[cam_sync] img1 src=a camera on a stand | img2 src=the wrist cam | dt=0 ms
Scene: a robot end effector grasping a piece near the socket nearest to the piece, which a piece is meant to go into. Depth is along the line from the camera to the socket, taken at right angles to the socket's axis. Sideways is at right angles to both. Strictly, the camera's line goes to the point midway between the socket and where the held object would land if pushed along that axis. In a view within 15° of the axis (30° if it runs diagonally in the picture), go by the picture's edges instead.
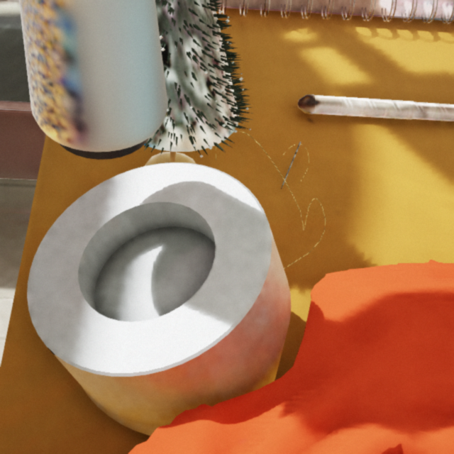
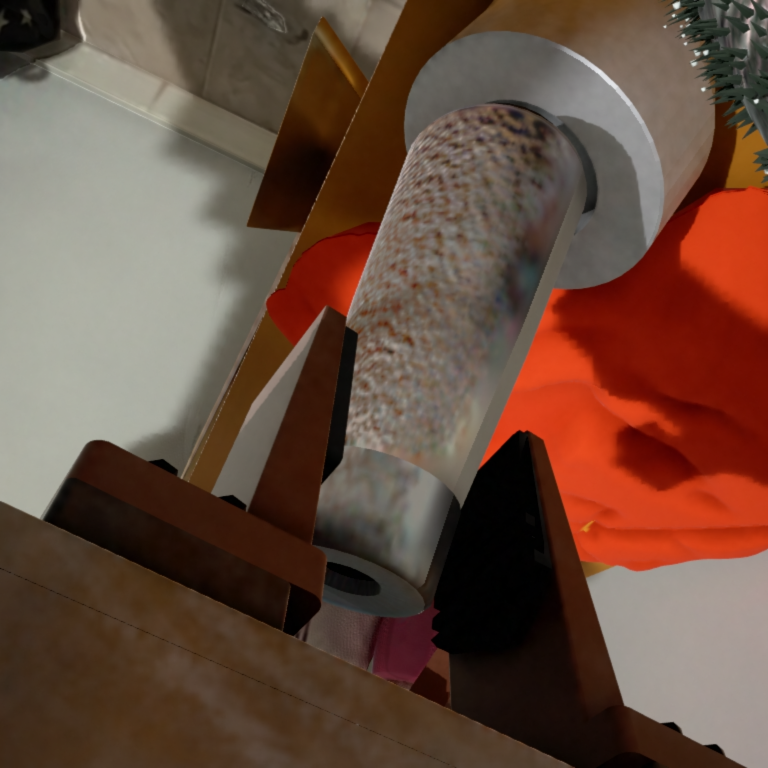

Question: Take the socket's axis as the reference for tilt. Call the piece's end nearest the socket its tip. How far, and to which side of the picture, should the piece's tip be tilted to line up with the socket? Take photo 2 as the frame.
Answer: 15° to the right

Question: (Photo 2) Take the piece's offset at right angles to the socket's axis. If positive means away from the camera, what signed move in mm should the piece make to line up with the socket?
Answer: +30.9 mm
